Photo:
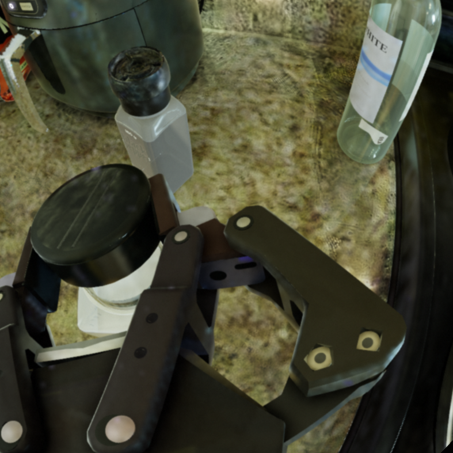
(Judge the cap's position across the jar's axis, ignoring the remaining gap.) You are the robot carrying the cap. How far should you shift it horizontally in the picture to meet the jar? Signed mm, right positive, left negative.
-4 mm
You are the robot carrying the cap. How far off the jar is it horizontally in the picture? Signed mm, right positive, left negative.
+4 mm
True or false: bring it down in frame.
False
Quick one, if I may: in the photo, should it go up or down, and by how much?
Up, 2 mm
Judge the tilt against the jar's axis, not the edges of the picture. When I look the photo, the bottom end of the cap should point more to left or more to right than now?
left
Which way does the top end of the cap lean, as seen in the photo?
Left
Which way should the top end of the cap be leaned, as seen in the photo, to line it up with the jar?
Right
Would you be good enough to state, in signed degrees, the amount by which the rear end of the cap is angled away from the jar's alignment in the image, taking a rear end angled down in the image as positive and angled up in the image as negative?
-18°
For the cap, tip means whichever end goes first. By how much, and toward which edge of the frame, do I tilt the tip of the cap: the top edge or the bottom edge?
18° toward the top edge
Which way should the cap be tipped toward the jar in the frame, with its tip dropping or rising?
rising
